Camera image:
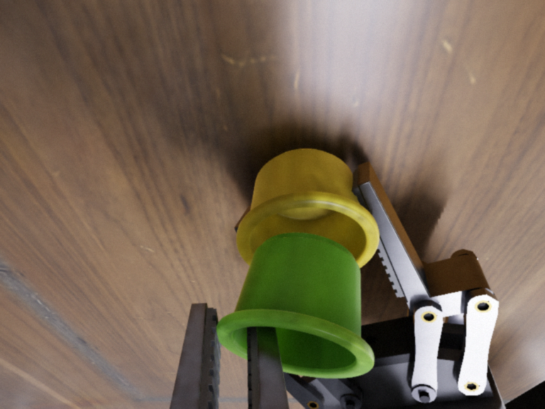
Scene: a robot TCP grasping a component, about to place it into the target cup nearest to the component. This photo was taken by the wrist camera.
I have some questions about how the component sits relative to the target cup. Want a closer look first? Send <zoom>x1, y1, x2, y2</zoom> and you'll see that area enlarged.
<zoom>190, 159, 440, 409</zoom>
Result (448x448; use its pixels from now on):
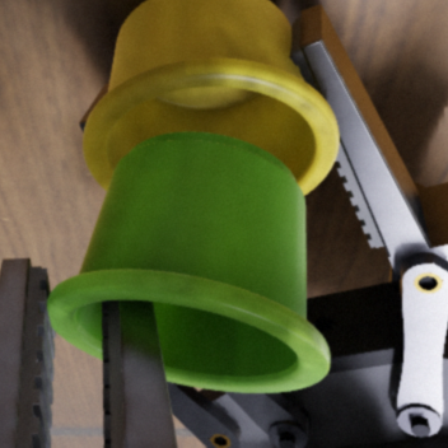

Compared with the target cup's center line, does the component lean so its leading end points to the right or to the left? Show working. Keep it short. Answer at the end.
Leading end at (209, 181)
30 mm back along its center line: (185, 324)
If it were straight, that would be at (218, 323)
The difference has a component of 32.7 px to the left
At about 5.59 px/mm, that's 32.7 / 5.59 = 5.8 mm
Its tail end leans asin(5.8 / 30) = 11° that way, so its leading end points to the right
So: right

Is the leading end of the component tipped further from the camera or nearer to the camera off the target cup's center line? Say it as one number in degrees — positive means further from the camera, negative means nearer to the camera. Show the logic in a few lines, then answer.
If it were straight, the component would be seen about 56° from end-on
It's seen about 60° from end-on
Its tail end leans 60 - 56 = 4° further from the camera, so its leading end points nearer to the camera
So: -4

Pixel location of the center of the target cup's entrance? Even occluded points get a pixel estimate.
(209, 158)

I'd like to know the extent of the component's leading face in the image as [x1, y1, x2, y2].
[124, 130, 297, 223]

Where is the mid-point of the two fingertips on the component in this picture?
(77, 305)

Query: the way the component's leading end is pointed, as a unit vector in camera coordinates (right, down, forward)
[0.20, -0.77, 0.61]

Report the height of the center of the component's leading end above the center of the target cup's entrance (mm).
6.1 mm

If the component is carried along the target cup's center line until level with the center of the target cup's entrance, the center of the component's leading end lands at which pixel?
(207, 157)
